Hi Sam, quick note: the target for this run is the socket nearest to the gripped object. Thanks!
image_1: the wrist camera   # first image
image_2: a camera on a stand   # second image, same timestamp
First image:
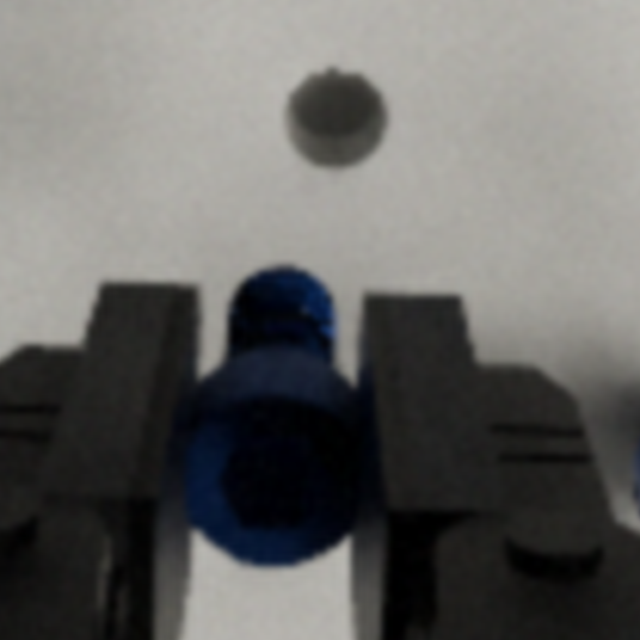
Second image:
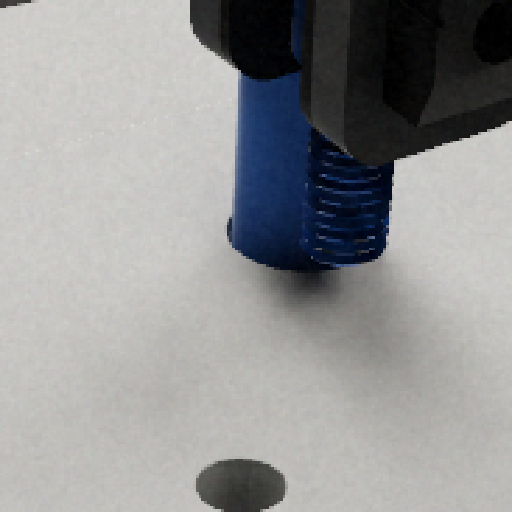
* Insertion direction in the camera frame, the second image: [-0.08, 0.88, 0.48]
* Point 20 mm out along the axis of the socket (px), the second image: (249,313)
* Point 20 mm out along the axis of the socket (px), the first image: (338,193)
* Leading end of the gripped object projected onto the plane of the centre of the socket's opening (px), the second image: (328,482)
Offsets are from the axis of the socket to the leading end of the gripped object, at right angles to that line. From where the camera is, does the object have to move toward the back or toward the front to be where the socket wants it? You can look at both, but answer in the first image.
front
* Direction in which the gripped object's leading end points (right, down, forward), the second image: [-0.10, 0.88, 0.47]
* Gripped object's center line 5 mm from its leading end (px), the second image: (347,200)
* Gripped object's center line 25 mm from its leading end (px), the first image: (274,460)
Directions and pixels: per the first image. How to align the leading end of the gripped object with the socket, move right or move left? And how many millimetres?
Right, 5 mm
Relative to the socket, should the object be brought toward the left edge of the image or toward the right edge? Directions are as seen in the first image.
It should be brought toward the right edge.
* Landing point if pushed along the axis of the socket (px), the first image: (284,199)
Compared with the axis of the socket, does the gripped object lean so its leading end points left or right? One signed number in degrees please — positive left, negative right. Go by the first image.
-0.6
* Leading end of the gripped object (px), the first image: (282,313)
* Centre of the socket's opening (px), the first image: (334,120)
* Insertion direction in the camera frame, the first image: [0.03, -0.27, 0.96]
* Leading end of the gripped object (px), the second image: (343,246)
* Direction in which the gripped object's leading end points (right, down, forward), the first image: [0.04, -0.29, 0.96]
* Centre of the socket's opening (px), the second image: (241,484)
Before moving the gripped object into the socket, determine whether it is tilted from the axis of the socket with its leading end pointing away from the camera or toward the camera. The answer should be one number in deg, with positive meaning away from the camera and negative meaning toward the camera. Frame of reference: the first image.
-1.2
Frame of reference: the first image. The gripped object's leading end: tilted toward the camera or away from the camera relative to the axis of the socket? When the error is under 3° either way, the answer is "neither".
neither
